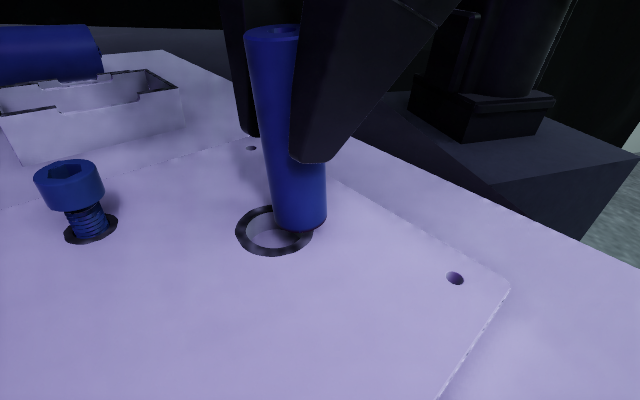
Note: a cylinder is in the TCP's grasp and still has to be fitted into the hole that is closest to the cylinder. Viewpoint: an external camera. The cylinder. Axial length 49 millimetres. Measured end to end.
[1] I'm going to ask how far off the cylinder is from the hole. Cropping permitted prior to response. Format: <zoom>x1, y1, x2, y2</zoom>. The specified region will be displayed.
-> <zoom>170, 0, 500, 330</zoom>
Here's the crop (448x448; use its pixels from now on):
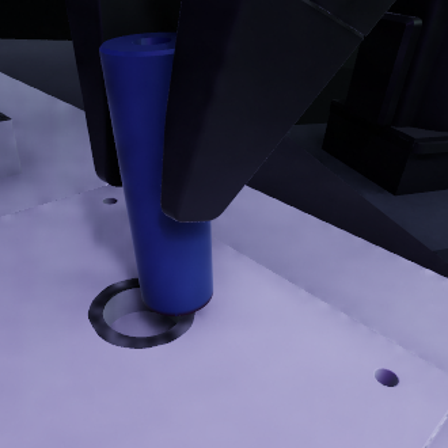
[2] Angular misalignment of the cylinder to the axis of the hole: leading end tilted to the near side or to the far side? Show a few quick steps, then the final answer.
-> If it were straight, the cylinder would be seen about 51° from end-on
It's seen about 50° from end-on
Its top leans 51 - 50 = 1° to the near side, so its leading end points to the far side
Final answer: Far side
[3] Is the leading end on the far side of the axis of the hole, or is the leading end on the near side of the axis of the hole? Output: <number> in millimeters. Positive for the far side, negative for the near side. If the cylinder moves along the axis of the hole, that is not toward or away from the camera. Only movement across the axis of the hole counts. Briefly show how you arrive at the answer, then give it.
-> Leading end at [177, 293], hole at [143, 309]
Gap along the axis ≈ 1.6 mm
Pushed straight in, it lands at [177, 298]
Its miss has a component of 10.2 px to the far side
Scale that way ≈ 3.0 px/mm
Offset = 10.2 / 3.0 = 3.4 mm
Final answer: 3.4
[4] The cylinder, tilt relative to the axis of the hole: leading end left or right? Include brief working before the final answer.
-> Leading end at [177, 293]
30 mm back along its center line: [164, 162]
If it were straight, that would be at [182, 160]
The difference has a component of 18.3 px left
At about 5.71 px/mm, that's 18.3 / 5.71 = 3.2 mm
Its top leans asin(3.2 / 30) = 6° that way, so its leading end points right
Final answer: Right
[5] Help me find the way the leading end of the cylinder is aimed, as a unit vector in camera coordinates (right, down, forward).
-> [0.04, 0.79, 0.61]
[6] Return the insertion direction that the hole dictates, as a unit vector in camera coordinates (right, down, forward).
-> [-0.06, 0.81, 0.58]
